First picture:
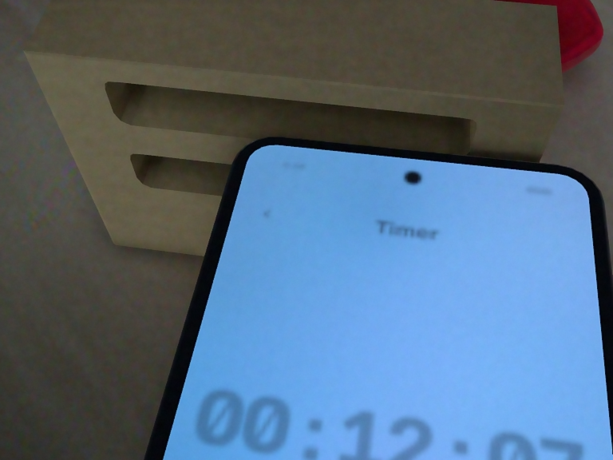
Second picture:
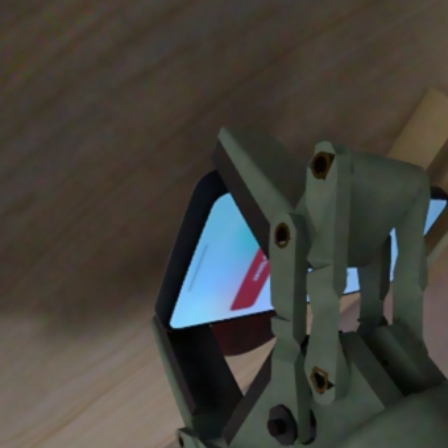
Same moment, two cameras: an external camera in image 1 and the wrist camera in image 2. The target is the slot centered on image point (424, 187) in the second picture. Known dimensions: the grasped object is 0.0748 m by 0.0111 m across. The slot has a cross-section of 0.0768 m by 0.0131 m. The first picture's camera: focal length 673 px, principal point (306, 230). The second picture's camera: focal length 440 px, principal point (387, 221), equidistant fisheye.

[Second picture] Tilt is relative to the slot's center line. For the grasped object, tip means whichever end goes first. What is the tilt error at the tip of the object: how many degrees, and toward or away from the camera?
2° away from the camera
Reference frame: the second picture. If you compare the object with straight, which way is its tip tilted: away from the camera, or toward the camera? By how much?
Away from the camera, 2 degrees
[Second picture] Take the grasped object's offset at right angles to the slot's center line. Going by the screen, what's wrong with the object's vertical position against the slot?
It's low
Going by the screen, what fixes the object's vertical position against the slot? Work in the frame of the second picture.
Bring it higher
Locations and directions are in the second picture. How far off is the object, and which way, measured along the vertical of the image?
31.3 mm toward the bottom
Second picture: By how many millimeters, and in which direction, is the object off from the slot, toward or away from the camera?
5.3 mm away from the camera
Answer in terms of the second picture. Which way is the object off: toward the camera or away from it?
Away from the camera, 5.3 mm.
